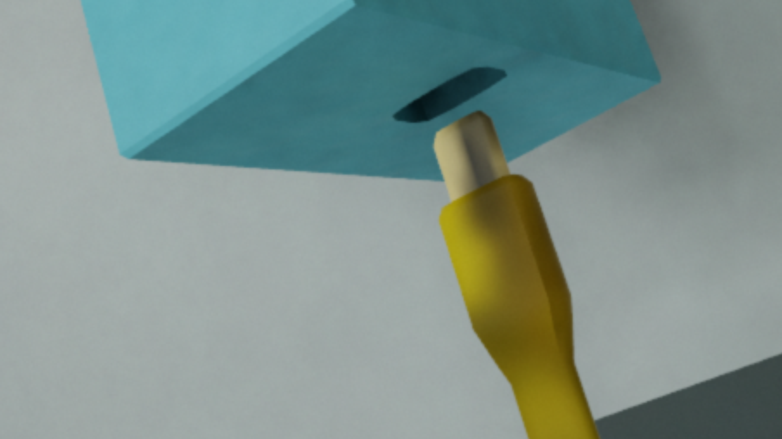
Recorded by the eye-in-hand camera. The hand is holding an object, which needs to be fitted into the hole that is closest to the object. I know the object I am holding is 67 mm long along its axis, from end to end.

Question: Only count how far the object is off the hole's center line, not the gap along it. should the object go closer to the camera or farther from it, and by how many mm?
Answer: farther from the camera, 4.8 mm
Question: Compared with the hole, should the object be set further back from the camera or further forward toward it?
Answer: Further back
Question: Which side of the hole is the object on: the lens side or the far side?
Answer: the lens side
